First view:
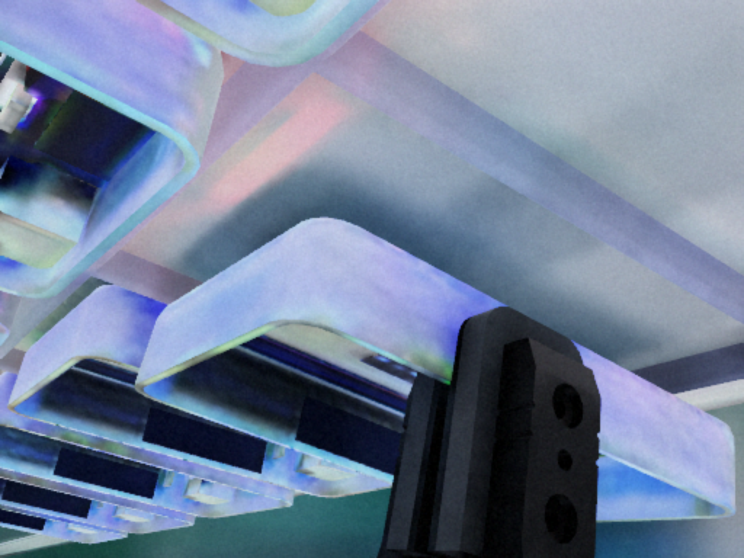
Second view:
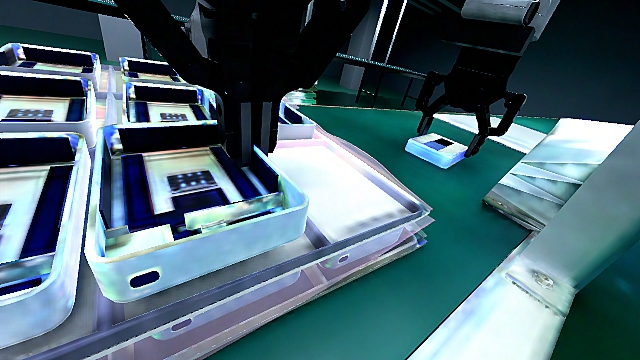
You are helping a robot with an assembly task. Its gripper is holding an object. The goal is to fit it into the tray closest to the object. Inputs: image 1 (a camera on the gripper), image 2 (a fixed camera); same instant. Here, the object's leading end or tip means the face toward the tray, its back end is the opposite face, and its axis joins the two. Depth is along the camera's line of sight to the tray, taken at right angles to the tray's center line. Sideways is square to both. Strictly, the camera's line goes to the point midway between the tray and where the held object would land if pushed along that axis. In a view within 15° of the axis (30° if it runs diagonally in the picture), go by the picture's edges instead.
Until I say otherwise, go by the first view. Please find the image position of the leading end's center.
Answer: (447, 366)

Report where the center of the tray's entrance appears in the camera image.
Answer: (447, 316)

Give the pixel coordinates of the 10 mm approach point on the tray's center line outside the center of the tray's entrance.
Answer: (443, 362)

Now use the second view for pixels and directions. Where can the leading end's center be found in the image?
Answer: (195, 191)

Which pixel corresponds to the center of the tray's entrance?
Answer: (207, 192)

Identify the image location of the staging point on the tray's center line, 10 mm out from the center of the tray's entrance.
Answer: (207, 176)

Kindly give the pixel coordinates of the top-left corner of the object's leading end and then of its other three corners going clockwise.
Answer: (109, 156), (228, 145), (307, 238), (108, 314)

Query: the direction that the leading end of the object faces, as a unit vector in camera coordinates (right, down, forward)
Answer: [-0.15, 0.86, 0.49]

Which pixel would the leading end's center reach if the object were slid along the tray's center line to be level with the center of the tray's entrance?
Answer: (195, 202)

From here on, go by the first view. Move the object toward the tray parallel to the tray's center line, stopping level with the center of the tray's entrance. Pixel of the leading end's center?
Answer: (450, 337)

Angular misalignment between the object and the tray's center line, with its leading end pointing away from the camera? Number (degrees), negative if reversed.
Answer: -1

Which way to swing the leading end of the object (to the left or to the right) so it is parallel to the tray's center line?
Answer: left

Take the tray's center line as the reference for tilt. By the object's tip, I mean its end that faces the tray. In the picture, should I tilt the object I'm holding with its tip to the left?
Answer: Yes

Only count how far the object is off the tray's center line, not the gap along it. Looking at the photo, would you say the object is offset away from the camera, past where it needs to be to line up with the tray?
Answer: Yes

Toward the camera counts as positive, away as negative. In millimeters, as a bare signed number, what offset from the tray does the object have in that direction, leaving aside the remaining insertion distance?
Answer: -10
